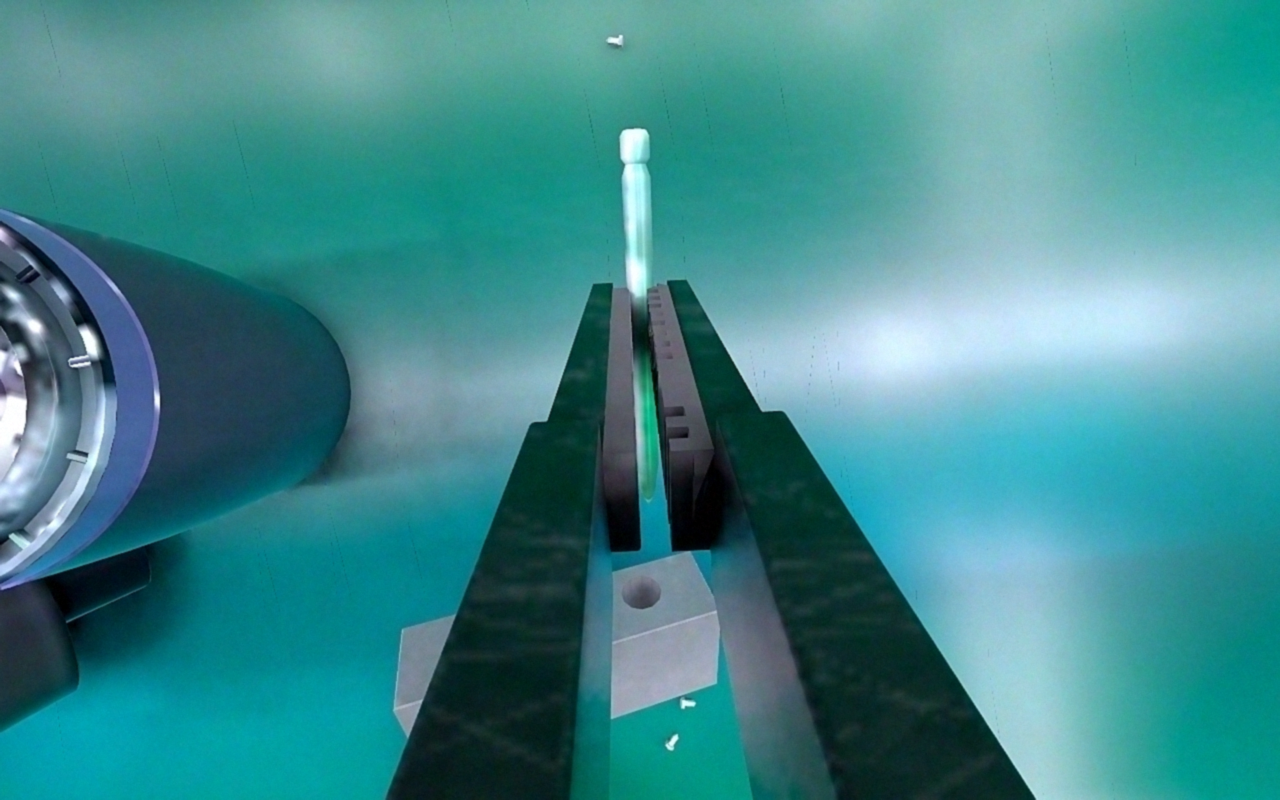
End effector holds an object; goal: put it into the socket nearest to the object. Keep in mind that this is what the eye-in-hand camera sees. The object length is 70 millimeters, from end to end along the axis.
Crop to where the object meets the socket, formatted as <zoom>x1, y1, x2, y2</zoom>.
<zoom>540, 380, 830, 670</zoom>
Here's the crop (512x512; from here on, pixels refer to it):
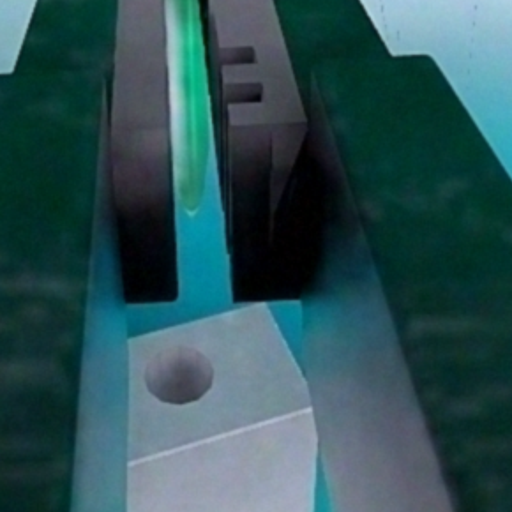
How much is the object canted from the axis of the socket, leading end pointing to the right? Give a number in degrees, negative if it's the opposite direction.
-0.4
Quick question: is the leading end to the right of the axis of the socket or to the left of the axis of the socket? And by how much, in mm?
2.7 mm right
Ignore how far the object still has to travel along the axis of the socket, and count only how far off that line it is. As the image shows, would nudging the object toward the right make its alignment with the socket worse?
Yes
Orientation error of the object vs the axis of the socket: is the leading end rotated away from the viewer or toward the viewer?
Toward
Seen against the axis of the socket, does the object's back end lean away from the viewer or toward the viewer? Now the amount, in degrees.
10.4° away
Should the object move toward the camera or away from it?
away
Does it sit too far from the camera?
No.
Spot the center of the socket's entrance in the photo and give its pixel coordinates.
(179, 374)
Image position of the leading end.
(192, 219)
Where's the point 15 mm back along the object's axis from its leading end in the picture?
(187, 104)
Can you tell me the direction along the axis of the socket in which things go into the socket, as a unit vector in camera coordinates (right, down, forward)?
[0.04, 0.86, 0.52]
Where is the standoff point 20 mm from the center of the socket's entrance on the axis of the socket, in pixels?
(172, 267)
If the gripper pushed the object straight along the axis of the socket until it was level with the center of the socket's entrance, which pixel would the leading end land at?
(199, 377)
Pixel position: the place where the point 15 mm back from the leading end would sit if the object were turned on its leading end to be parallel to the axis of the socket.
(187, 117)
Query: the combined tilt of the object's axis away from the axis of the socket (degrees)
10.4
